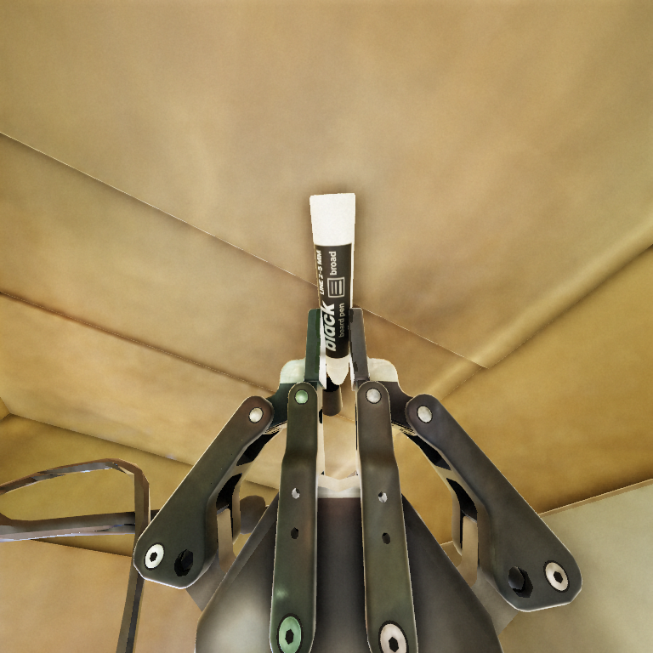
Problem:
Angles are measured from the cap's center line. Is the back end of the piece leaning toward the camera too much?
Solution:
Yes
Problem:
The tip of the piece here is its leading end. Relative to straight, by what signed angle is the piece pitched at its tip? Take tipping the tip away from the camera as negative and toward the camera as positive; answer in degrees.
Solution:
-4°
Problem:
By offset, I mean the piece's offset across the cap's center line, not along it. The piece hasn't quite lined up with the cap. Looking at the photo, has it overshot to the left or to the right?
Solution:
It has overshot to the right.
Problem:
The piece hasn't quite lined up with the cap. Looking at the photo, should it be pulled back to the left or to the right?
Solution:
It should be pulled back to the left.
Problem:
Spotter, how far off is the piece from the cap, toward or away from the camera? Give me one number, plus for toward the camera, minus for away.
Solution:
+3.6 mm
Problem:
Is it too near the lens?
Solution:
Yes
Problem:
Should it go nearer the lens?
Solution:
No
